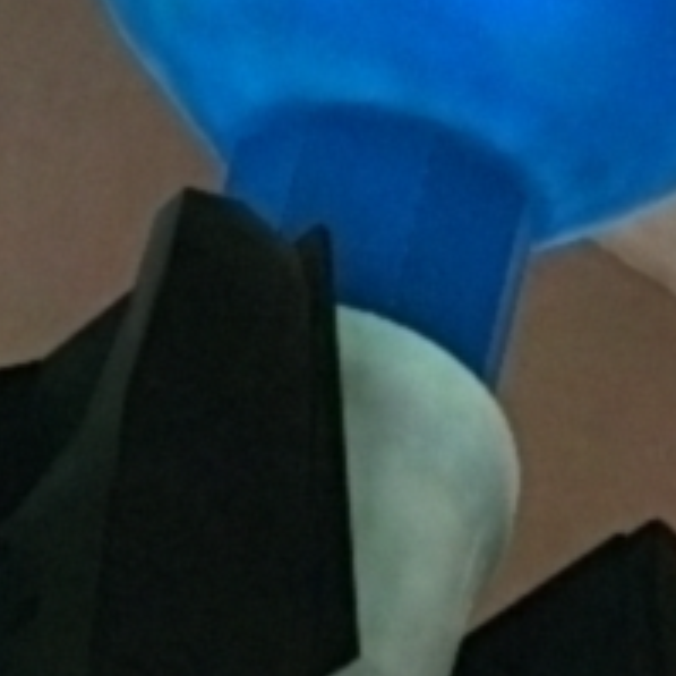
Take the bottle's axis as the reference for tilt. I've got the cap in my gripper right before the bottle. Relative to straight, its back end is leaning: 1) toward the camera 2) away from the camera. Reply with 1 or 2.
1
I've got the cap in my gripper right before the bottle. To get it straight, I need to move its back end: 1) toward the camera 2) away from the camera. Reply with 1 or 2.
2
